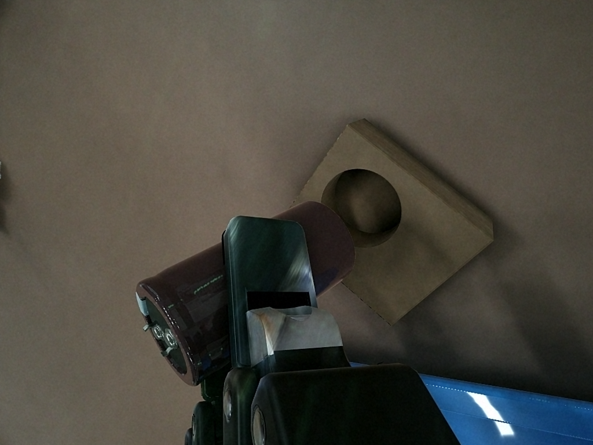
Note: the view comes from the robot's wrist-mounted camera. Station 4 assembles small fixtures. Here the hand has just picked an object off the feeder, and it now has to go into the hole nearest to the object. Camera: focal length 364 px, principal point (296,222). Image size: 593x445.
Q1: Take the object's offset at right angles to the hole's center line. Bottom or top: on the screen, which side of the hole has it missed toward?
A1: bottom
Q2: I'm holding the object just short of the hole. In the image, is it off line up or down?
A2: down
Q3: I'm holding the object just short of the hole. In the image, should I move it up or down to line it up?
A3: up
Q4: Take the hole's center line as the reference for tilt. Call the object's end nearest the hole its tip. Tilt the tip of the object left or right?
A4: Left
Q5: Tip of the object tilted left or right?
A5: Right
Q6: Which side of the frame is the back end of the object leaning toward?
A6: Left
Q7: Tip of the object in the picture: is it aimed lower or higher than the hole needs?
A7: higher
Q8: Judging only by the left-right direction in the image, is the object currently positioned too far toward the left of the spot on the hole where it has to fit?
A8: Yes
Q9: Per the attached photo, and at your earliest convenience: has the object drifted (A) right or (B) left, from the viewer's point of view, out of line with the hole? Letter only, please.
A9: B
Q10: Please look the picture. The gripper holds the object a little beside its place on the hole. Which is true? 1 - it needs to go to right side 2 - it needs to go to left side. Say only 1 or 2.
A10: 1
